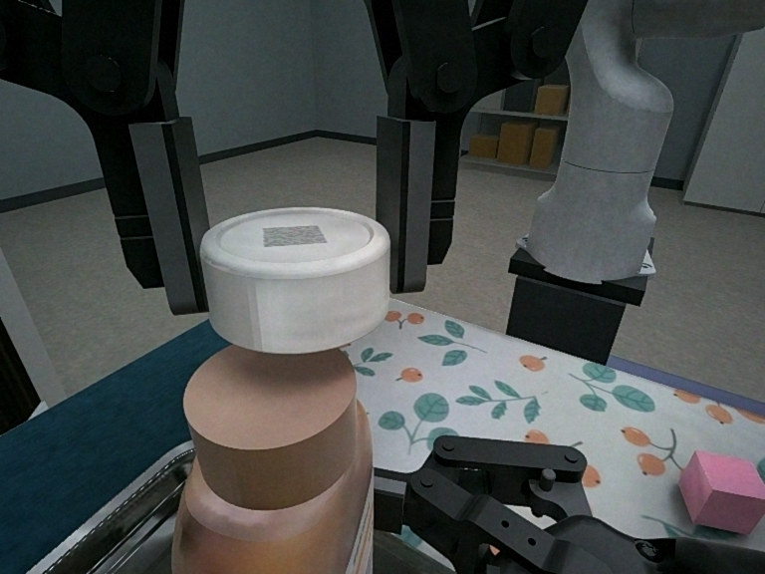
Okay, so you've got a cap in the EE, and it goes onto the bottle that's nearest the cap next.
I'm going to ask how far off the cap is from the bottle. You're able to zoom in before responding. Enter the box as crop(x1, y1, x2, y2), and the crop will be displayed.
crop(110, 80, 520, 490)
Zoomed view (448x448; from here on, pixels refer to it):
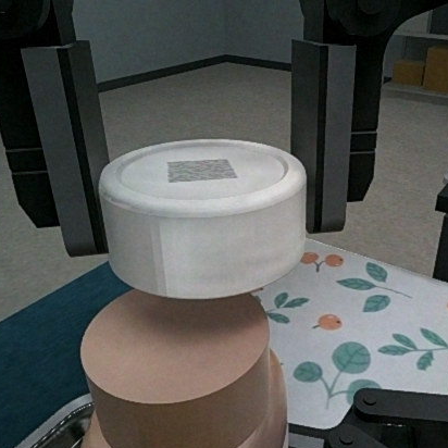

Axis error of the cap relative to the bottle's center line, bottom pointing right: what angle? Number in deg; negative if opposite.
-0.9

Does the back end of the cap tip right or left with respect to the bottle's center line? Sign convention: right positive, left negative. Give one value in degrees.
0.9

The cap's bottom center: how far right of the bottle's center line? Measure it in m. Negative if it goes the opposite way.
0.0084

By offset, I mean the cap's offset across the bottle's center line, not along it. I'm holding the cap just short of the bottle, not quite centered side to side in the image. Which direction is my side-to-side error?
Rightward.

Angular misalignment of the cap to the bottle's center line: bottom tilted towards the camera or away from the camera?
Towards

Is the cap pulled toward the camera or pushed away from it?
pushed

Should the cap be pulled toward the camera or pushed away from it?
pulled

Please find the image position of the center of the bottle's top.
(177, 329)

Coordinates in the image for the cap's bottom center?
(210, 244)

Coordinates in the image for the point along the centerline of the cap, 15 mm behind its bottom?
(205, 180)

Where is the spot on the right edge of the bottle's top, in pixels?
(268, 316)

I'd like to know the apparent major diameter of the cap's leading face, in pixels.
197 px

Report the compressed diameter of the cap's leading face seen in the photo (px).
93 px

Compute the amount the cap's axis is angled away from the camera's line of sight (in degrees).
61.5°

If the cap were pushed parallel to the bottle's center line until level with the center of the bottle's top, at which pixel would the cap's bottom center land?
(213, 286)

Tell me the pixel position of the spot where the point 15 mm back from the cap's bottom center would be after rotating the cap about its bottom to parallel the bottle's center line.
(204, 181)

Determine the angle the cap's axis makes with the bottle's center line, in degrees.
2.8°
